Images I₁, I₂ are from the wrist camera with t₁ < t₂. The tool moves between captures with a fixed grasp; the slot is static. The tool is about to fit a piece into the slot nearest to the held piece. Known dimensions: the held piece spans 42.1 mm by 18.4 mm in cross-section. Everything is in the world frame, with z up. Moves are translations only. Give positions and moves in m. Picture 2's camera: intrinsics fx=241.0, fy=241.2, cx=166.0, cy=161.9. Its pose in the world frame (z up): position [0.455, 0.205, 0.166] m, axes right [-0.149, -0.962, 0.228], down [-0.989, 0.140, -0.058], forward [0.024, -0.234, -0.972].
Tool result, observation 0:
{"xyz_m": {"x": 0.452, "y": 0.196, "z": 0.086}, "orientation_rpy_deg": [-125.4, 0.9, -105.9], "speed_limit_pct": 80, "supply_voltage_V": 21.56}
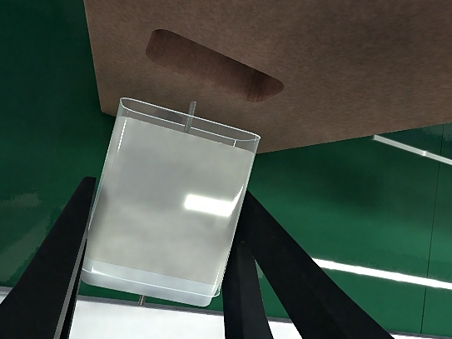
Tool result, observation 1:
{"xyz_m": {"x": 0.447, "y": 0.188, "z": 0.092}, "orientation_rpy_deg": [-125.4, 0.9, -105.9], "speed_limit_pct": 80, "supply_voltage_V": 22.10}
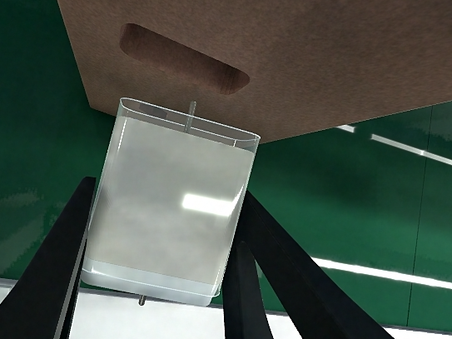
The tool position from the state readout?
{"x": 0.447, "y": 0.188, "z": 0.092}
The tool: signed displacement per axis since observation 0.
{"x": -0.005, "y": -0.008, "z": 0.006}
